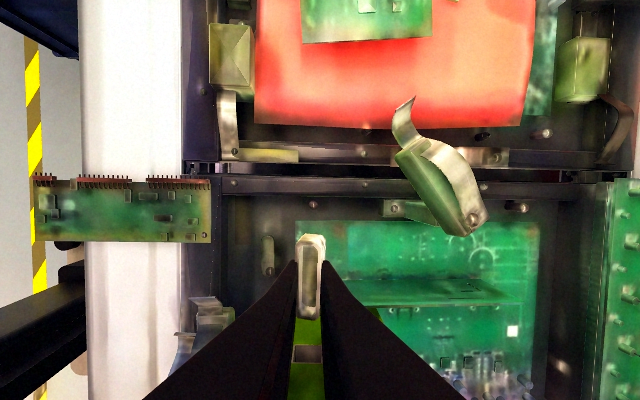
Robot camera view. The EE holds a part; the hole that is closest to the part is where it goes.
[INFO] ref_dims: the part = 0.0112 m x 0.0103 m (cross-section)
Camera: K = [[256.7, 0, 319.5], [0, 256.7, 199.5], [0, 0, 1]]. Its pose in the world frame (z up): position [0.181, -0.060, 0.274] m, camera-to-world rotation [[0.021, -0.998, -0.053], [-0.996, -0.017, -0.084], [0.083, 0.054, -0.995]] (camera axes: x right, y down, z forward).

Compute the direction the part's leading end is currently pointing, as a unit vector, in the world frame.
[-0.99, 0.00, -0.15]
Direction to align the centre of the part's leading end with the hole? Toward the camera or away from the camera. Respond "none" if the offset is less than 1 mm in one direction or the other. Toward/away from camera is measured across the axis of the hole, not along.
toward
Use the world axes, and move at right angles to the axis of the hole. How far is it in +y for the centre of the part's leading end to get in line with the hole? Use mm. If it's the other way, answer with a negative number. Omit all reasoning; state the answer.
0.1
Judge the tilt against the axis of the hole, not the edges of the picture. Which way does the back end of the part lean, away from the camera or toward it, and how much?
Toward the camera, 9 degrees.
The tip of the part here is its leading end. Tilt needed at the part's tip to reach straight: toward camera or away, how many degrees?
Toward, 9°
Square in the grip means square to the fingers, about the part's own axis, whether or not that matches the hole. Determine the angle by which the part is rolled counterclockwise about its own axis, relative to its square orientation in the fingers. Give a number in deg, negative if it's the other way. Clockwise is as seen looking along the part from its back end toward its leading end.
-13
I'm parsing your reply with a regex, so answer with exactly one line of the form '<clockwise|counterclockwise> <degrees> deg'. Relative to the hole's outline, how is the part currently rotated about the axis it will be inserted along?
clockwise 11 deg
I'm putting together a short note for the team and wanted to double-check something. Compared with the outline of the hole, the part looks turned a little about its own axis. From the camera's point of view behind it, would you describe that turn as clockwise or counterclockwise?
Clockwise
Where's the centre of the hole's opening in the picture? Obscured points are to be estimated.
(308, 353)
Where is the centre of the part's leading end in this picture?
(308, 312)
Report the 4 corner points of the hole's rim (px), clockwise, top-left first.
(295, 345), (322, 345), (322, 362), (292, 362)
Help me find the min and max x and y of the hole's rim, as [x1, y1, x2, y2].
[292, 345, 322, 362]
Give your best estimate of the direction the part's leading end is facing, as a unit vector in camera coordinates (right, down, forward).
[-0.04, 0.98, 0.20]
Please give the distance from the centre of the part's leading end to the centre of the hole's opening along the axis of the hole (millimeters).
16.3
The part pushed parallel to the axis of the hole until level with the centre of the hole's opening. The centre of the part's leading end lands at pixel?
(308, 347)
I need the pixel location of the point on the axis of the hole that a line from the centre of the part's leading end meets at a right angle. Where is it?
(309, 317)
